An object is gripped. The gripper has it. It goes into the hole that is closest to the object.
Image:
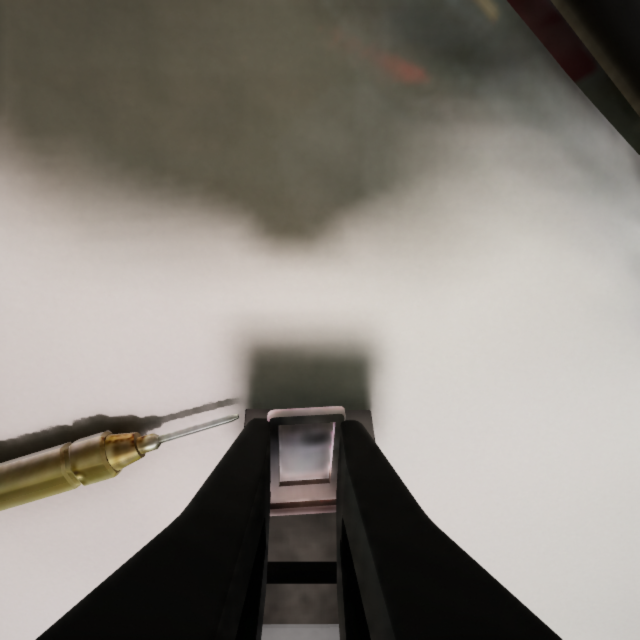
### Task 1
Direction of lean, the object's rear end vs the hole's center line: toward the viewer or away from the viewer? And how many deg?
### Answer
Toward, 2 degrees

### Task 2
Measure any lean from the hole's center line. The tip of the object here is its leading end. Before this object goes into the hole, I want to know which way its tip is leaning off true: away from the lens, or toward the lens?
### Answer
Away from the lens

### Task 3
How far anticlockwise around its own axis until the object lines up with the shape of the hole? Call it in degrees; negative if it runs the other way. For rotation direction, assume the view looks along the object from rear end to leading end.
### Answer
-2

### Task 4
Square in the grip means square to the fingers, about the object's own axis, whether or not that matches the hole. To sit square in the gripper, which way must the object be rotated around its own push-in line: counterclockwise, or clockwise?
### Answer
It must be rotated clockwise, by 4 degrees.

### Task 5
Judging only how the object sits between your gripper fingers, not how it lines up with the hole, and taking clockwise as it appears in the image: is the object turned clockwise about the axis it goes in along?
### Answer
No

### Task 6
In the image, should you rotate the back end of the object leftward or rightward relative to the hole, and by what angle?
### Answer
Rightward, 3°

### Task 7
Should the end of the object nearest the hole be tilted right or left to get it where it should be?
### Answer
left

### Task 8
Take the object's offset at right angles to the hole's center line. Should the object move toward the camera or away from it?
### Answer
away

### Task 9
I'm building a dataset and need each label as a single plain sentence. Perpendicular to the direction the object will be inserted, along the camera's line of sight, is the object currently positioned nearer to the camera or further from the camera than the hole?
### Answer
It is positioned nearer to the camera.

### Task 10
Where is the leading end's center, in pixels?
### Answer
x=303, y=509

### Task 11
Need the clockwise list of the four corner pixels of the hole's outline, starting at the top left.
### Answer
x=263, y=561, x=359, y=561, x=361, y=583, x=262, y=583

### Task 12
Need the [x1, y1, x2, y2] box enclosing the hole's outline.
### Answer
[262, 561, 361, 583]

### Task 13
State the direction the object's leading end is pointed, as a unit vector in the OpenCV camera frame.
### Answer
[0.02, 0.83, 0.55]

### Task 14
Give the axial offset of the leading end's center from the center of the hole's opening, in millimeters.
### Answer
19.0 mm

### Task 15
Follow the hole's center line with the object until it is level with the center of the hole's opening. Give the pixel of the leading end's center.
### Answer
x=300, y=585

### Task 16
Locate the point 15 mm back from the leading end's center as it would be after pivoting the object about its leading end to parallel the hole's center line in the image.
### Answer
x=305, y=439

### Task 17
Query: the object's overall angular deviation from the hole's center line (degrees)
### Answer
4 degrees
